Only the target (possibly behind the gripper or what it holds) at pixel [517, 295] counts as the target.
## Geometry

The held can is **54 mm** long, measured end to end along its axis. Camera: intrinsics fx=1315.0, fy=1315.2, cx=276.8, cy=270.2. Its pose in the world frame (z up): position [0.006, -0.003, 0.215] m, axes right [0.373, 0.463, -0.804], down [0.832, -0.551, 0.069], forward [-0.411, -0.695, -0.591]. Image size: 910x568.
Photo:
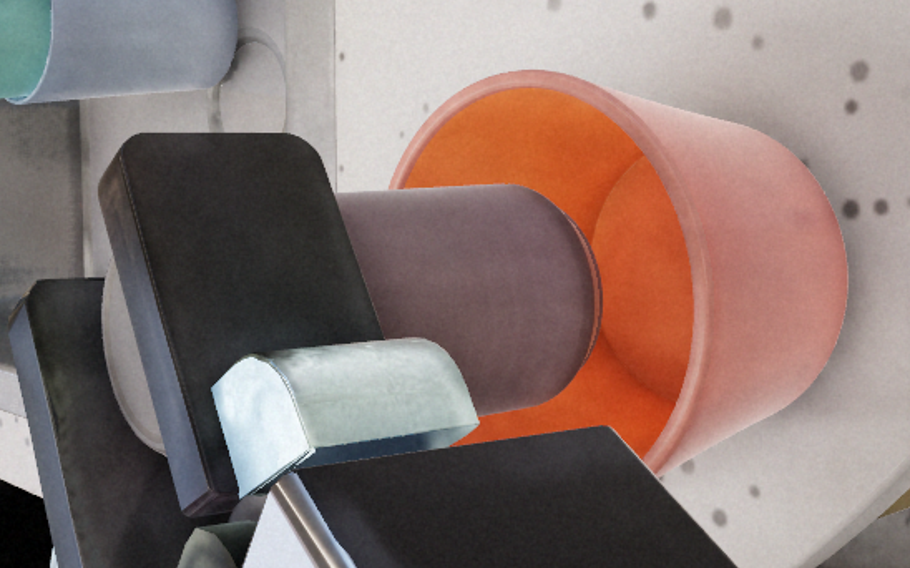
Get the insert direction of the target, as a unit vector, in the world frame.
[0.00, 0.00, -1.00]
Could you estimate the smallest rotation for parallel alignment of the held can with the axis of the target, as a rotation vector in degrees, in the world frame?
[-3, 1, 0]
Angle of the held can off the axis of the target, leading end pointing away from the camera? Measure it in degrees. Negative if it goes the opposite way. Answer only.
-3
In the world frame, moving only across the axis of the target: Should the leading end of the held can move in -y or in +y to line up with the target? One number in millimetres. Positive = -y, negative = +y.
5.1
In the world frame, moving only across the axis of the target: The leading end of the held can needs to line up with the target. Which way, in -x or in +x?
-x
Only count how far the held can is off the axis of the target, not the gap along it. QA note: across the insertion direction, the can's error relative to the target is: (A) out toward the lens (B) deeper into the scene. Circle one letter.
A
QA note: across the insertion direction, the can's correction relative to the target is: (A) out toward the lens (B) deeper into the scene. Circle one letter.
B
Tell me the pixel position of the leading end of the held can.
[532, 293]
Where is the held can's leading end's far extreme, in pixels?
[466, 300]
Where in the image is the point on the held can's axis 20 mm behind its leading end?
[407, 307]
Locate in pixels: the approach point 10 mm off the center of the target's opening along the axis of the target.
[461, 301]
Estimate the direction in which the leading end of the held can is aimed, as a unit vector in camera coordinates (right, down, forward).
[0.84, -0.08, 0.54]
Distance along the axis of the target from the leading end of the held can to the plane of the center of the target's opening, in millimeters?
3.3 mm
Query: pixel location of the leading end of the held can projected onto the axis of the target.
[499, 297]
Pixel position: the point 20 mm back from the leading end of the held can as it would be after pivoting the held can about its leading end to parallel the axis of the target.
[413, 306]
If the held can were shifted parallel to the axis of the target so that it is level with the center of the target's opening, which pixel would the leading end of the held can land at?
[549, 291]
